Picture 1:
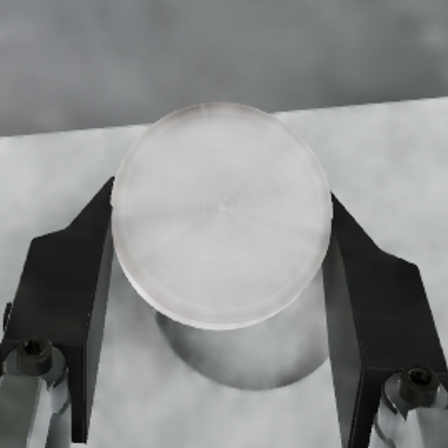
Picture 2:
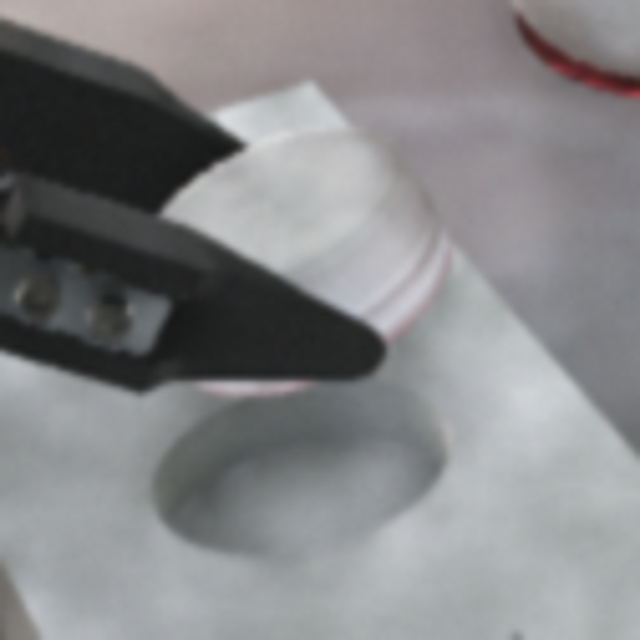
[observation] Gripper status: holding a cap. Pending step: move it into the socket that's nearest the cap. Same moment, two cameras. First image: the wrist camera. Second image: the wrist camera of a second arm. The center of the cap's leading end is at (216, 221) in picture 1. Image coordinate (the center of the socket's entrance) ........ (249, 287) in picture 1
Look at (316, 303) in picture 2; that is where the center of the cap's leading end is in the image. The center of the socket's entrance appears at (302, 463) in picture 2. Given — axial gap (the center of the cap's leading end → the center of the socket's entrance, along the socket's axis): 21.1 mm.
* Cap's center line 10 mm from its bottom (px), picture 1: (219, 214)
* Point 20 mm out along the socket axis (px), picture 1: (260, 257)
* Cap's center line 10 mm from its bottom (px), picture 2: (291, 250)
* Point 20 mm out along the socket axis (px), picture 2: (283, 352)
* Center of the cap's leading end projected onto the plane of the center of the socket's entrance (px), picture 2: (335, 419)
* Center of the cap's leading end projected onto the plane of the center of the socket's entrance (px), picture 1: (209, 255)
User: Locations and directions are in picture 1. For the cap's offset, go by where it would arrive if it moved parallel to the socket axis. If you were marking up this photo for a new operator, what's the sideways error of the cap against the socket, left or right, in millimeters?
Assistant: Left, 10 mm
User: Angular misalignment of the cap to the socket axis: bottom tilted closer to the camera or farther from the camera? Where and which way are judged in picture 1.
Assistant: Farther
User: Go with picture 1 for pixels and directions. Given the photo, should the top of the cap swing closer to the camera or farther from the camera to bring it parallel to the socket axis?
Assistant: Farther
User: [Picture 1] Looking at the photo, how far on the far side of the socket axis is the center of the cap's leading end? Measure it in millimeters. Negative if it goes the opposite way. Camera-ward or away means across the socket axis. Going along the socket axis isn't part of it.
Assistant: 4
